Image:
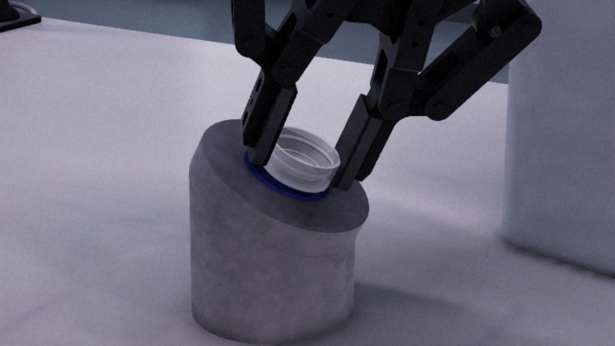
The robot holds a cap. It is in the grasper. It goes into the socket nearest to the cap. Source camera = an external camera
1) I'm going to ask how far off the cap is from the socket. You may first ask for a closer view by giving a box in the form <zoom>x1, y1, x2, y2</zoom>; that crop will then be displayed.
<zoom>210, 70, 370, 230</zoom>
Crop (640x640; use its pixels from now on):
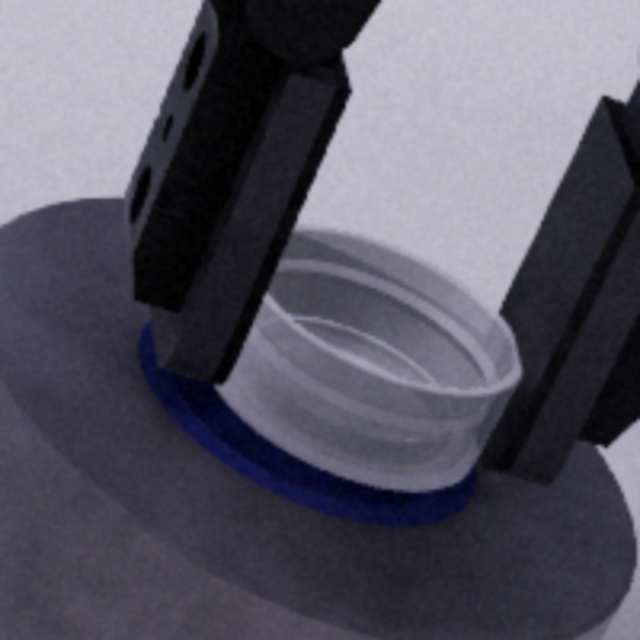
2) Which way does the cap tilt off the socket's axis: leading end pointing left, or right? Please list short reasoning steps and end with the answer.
Leading end at [337, 408]
10 mm back along its center line: [374, 331]
If it were straight, that would be at [376, 334]
The difference has a component of 3.0 px left
At about 9.44 px/mm, that's 3.0 / 9.44 = 0.3 mm
Its back end leans asin(0.3 / 10) = 2° that way, so its leading end points right
Answer: Right
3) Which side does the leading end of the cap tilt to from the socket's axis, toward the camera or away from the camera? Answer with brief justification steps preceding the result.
Leading end at [337, 408]
10 mm back along its center line: [374, 331]
If it were straight, that would be at [376, 334]
The difference has a component of 1.6 px away from the camera
At about 4.24 px/mm, that's 1.6 / 4.24 = 0.4 mm
Its back end leans asin(0.4 / 10) = 2° that way, so its leading end points toward the camera
Answer: Toward
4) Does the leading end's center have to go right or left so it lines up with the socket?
Left
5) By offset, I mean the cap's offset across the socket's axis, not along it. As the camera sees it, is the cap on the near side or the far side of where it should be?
the near side
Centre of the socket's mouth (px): [309, 409]
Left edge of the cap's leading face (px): [205, 345]
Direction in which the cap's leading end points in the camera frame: [-0.39, 0.82, 0.43]
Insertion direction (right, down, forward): [-0.41, 0.79, 0.46]
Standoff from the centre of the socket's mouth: 2.4 mm
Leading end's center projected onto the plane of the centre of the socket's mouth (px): [328, 426]
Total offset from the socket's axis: 3.0 mm
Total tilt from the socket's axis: 3°
